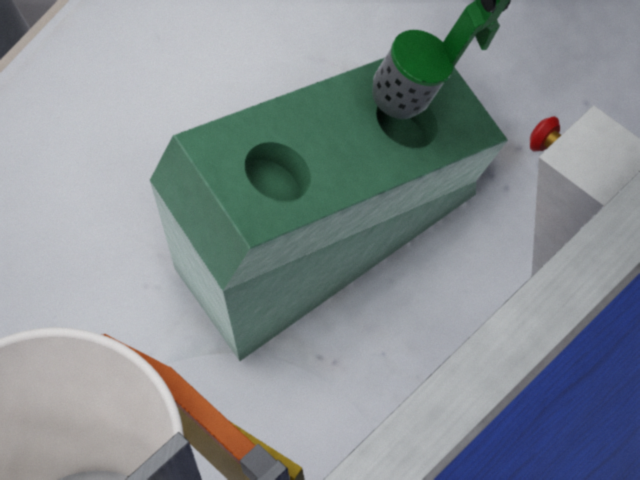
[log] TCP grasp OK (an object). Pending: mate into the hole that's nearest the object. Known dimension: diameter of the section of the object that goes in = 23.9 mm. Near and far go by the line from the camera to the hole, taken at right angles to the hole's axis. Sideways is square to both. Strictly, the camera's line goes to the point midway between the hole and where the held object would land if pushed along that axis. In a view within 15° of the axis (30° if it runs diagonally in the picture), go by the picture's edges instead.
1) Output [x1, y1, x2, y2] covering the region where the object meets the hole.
[270, 0, 500, 230]
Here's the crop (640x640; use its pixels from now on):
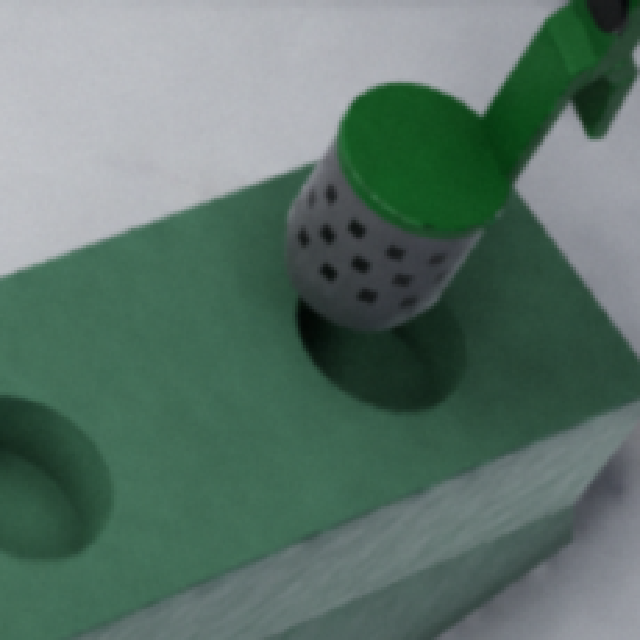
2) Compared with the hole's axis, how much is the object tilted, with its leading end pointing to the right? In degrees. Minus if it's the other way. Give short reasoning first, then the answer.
Leading end at [350, 273]
50 mm back along its center line: [494, 52]
If it were straight, that would be at [497, 56]
The difference has a component of 4.2 px to the left
At about 7.6 px/mm, that's 4.2 / 7.6 = 0.6 mm
Its back end leans asin(0.6 / 50) = 1° that way, so its leading end points to the right
=> 1
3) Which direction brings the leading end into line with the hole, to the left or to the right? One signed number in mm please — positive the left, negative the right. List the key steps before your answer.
Leading end at [350, 273], hole at [381, 334]
Gap along the axis ≈ 10.7 mm
Pushed straight in, it lands at [321, 316]
Its miss has a component of 59.6 px to the left
Scale that way ≈ 7.08 px/mm
Offset = 59.6 / 7.08 = 8.4 mm
=> -8.4
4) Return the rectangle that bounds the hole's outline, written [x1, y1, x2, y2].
[296, 258, 466, 411]
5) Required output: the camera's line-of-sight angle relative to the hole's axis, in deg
43
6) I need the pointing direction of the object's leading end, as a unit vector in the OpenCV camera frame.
[-0.34, 0.52, 0.78]
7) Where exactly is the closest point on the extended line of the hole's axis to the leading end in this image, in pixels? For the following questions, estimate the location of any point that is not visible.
[411, 291]
